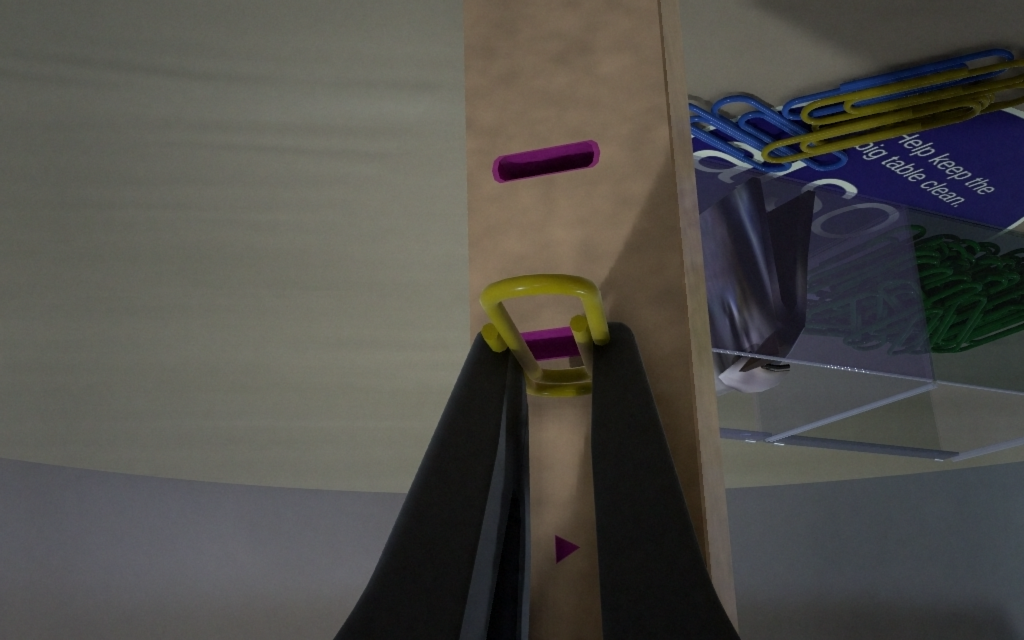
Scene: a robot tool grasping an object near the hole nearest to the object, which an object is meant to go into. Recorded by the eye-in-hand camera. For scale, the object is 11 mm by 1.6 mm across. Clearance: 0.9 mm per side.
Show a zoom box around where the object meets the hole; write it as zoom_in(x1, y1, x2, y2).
zoom_in(360, 140, 780, 560)
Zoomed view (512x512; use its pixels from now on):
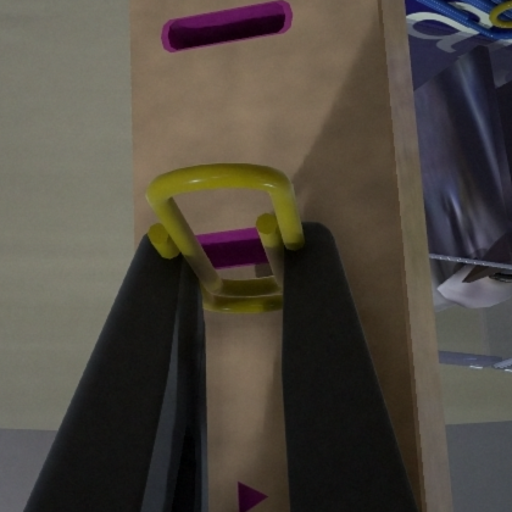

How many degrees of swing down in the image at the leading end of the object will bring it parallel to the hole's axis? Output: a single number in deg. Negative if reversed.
6

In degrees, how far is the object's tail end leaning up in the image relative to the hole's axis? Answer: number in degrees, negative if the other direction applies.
-6

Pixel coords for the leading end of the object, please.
(260, 305)

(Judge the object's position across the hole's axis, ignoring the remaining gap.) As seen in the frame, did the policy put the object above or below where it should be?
Below

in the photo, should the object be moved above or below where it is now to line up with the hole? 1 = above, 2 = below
1

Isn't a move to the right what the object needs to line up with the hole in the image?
No

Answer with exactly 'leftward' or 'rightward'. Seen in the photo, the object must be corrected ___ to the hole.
leftward

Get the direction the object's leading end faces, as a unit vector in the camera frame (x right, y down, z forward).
[0.13, 0.22, 0.97]

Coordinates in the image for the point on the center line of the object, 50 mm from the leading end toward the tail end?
(198, 176)

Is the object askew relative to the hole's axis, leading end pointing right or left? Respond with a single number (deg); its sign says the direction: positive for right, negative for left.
-10

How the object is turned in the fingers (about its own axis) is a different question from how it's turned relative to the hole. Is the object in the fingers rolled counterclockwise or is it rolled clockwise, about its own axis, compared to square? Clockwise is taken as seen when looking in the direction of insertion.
Counterclockwise

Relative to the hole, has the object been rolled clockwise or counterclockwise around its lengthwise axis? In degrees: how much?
0 deg

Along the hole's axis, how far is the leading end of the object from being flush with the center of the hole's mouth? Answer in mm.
2 mm

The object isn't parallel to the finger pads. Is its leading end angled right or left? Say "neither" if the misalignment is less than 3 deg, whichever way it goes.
neither

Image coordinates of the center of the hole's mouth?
(236, 248)
